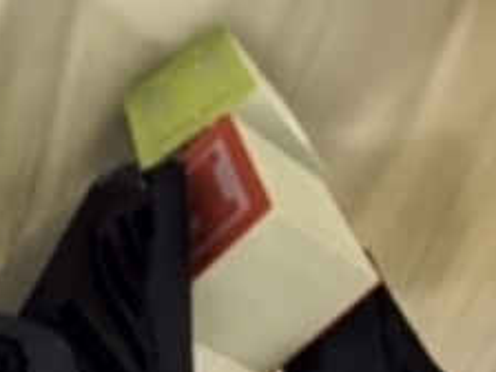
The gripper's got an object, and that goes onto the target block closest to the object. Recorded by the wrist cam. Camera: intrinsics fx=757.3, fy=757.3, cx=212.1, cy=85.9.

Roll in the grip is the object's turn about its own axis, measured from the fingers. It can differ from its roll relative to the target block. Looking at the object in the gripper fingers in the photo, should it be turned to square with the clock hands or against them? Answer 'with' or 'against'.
against
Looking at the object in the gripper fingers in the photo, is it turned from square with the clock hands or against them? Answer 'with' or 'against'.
with
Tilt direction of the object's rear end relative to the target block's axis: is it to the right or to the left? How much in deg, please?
1 degree left
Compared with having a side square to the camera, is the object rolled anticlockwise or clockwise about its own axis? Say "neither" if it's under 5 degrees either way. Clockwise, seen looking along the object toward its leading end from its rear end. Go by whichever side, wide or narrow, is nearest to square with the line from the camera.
Anticlockwise
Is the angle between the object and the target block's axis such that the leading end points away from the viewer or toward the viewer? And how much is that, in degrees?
1 degree away
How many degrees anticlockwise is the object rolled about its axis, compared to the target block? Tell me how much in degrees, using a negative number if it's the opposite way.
11
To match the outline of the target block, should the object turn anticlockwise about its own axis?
No
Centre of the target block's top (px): (239, 172)
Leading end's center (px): (229, 196)
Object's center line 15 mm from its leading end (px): (248, 246)
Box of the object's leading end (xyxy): [127, 110, 325, 271]
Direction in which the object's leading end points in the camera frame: [-0.22, -0.49, 0.84]
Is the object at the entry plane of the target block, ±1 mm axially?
No
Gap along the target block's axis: 6.0 mm
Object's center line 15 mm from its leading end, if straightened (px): (249, 246)
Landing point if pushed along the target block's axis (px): (221, 178)
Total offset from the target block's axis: 3.9 mm
